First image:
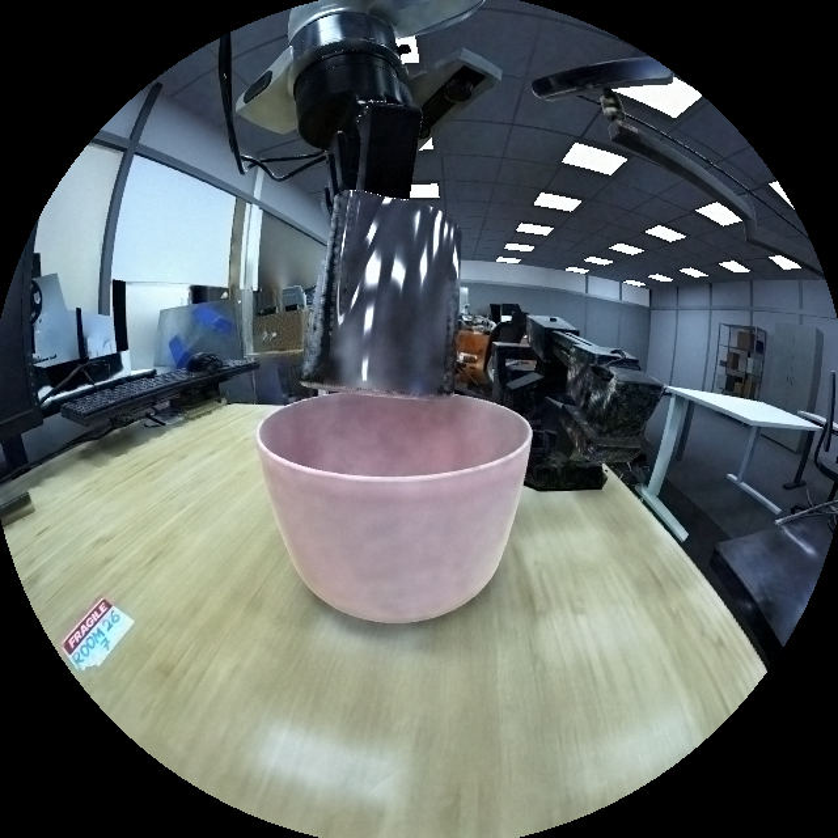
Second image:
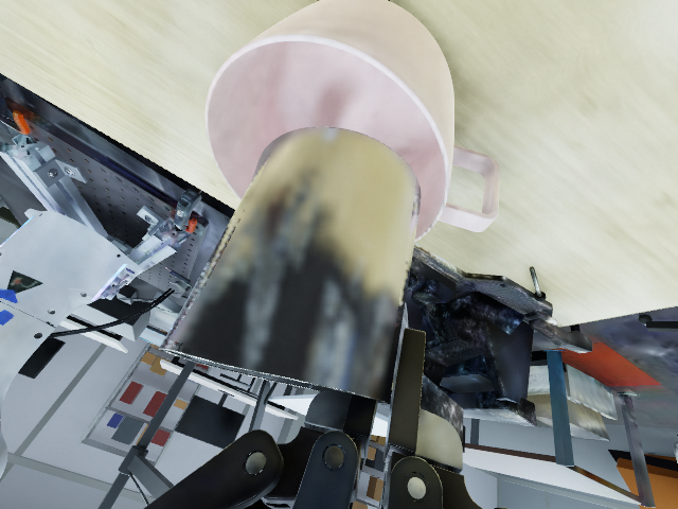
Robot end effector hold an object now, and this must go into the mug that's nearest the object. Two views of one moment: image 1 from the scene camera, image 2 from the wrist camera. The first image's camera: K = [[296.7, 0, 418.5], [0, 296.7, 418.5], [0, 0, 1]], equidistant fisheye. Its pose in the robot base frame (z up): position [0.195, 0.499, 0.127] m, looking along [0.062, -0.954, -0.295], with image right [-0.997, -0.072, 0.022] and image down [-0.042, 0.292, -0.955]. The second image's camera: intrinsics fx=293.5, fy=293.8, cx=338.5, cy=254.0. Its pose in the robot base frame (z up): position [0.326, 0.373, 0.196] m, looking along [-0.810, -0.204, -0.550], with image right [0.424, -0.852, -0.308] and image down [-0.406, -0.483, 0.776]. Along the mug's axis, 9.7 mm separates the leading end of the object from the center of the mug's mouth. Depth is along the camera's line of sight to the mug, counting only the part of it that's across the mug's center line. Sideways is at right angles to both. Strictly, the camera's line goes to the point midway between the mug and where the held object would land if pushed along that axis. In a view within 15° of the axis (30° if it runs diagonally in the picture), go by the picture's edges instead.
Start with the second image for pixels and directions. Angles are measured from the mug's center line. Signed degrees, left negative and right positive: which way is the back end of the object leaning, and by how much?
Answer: +9°
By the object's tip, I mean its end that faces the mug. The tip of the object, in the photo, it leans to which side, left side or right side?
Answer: left
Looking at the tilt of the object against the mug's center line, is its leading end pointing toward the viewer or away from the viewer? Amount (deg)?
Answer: toward, 5°
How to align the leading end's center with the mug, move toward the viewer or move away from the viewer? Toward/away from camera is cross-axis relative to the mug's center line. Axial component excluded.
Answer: away
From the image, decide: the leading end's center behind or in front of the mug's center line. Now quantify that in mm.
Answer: in front, 9.4 mm
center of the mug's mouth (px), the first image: [393, 416]
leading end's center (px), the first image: [376, 391]
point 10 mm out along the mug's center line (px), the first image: [393, 395]
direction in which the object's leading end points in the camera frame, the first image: [-0.11, 0.98, 0.13]
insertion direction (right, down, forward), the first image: [-0.02, 0.96, 0.29]
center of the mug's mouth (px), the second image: [319, 181]
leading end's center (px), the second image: [338, 191]
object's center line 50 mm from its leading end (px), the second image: [314, 290]
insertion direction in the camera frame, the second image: [0.31, -0.78, 0.55]
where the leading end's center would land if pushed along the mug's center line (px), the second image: [344, 178]
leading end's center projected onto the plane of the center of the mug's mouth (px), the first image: [376, 410]
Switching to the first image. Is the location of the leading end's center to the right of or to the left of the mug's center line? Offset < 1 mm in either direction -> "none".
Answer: left
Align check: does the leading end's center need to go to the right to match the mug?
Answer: yes
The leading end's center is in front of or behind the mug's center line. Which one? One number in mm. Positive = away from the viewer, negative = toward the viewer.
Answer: 11.2
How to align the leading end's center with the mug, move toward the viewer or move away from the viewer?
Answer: toward
